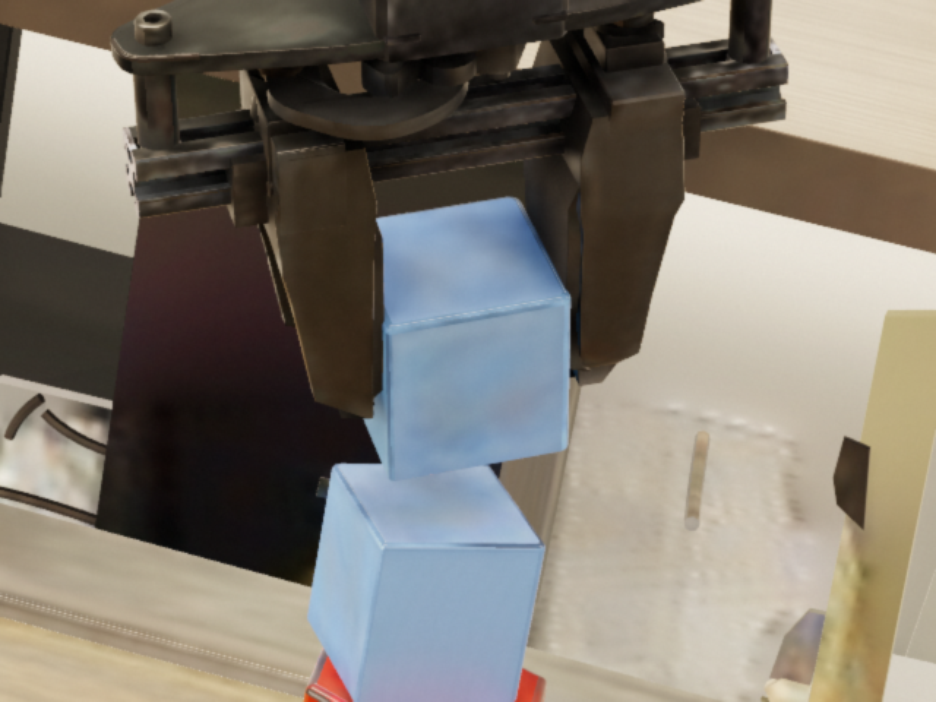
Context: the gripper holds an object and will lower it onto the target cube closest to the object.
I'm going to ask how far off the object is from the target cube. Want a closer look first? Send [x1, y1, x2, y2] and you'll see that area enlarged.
[140, 80, 650, 590]
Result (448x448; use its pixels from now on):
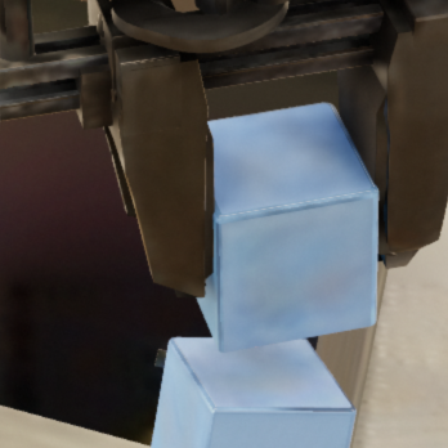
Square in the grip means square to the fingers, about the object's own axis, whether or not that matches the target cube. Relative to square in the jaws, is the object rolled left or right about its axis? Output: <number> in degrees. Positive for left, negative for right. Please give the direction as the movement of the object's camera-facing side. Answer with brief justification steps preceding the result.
Across its lower end, its midline runs from [198, 304] to [354, 276]
Square in the fingers, that would run from [198, 303] to [355, 277]
So it's rolled about 1° right
Answer: -1
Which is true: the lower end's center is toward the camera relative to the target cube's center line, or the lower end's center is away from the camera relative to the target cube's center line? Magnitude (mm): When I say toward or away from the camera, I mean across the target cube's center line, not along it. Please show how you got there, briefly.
Lower end at [277, 290], target cube at [262, 372]
Gap along the axis ≈ 16.3 mm
Pushed straight on, it lands at [262, 370]
Its miss has a component of 1.0 px away from the camera
Scale that way ≈ 2.29 px/mm
Offset = 1.0 / 2.29 = 0.4 mm
Answer: 0.4 mm away
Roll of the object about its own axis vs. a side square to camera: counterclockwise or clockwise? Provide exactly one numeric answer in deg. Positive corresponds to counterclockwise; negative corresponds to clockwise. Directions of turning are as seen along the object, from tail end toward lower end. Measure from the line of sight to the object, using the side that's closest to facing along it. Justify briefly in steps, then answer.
Across its lower end, its midline runs from [198, 304] to [354, 276]
Square to the camera, that would run from [195, 290] to [358, 289]
So it's rolled about 16° counterclockwise
Answer: 16
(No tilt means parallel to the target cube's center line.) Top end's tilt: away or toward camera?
toward
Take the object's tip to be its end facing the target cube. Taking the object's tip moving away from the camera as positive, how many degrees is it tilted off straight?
15°
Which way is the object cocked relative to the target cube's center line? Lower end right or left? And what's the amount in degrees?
9° right
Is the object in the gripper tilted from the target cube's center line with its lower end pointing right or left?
Right
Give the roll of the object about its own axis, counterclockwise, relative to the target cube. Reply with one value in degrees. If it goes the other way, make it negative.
-1
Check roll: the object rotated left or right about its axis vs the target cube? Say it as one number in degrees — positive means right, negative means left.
-1
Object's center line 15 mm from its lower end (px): [276, 223]
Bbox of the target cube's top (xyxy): [166, 334, 361, 410]
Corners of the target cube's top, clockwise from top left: [166, 334], [308, 337], [361, 410], [212, 409]
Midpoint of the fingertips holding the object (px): [279, 242]
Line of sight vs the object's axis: 52°
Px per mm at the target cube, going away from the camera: 2.3
